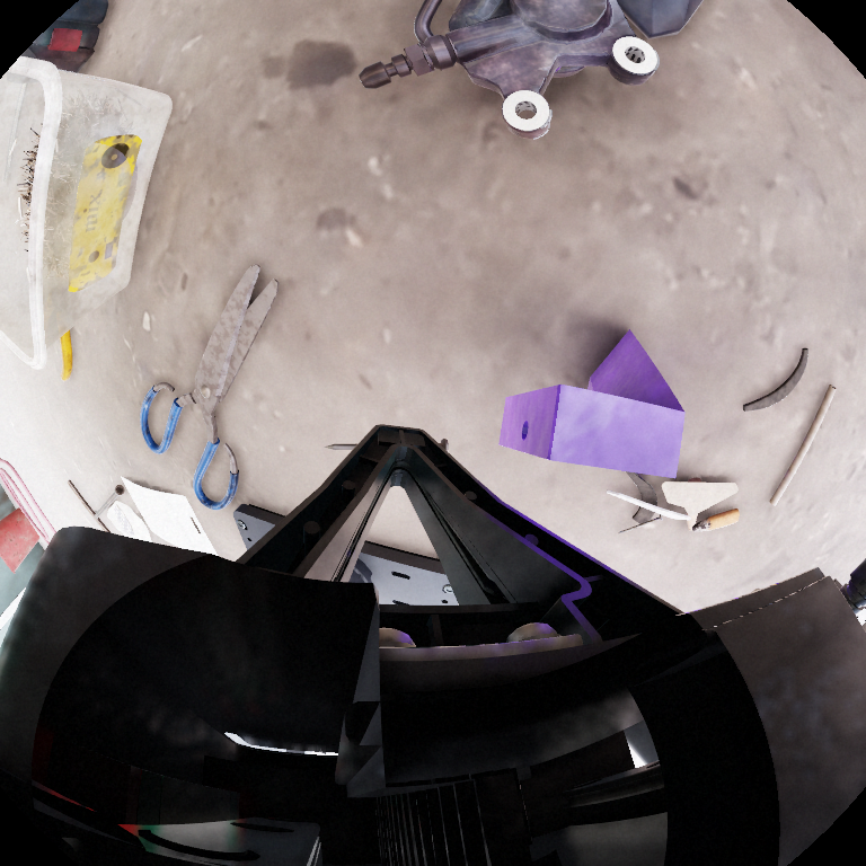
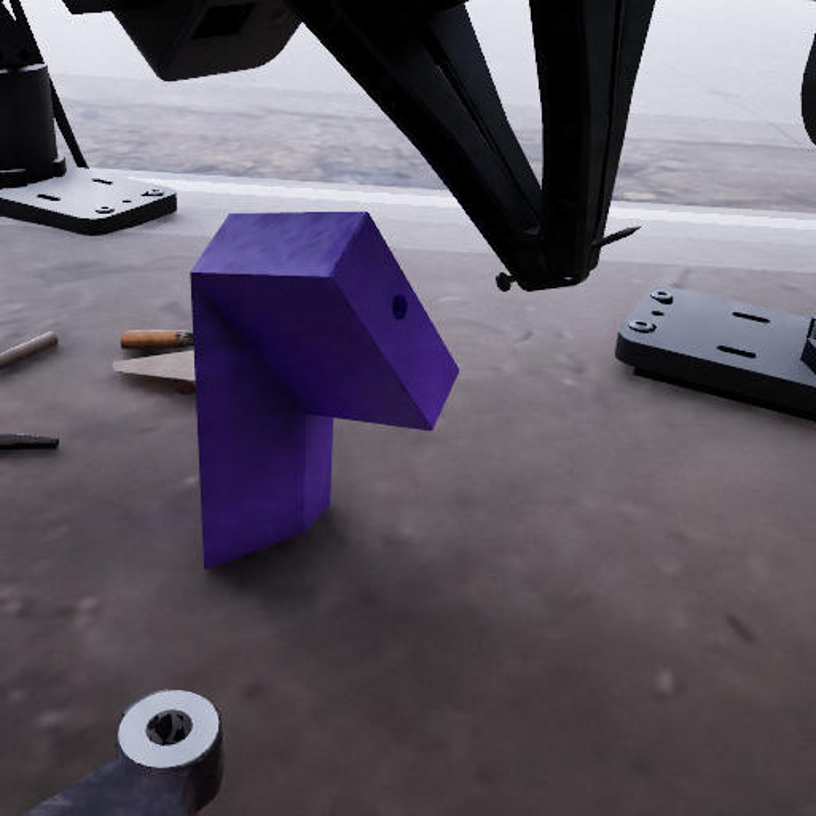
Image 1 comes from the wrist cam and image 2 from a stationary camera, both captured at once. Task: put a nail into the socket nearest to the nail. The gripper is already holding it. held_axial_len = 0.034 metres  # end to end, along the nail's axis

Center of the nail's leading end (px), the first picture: (445, 445)
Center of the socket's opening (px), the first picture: (524, 430)
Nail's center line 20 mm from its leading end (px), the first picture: (376, 446)
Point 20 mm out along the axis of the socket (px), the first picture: (457, 419)
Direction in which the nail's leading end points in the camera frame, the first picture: [0.92, 0.00, 0.39]
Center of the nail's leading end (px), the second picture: (502, 282)
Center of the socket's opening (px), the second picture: (400, 306)
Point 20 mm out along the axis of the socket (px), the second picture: (480, 311)
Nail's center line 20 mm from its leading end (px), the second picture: (580, 251)
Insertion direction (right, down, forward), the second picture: [-0.84, -0.10, 0.54]
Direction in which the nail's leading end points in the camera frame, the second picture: [-0.69, 0.21, 0.70]
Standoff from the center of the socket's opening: 22 mm
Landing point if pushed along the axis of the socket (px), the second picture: (413, 279)
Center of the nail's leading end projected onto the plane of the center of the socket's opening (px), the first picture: (520, 457)

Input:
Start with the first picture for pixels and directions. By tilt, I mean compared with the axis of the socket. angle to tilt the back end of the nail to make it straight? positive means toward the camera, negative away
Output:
-21°

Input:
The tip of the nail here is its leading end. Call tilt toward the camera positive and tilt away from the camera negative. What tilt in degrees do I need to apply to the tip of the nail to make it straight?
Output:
+21°

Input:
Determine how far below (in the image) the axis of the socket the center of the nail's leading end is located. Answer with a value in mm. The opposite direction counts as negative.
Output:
8

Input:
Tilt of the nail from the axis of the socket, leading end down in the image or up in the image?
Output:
Up
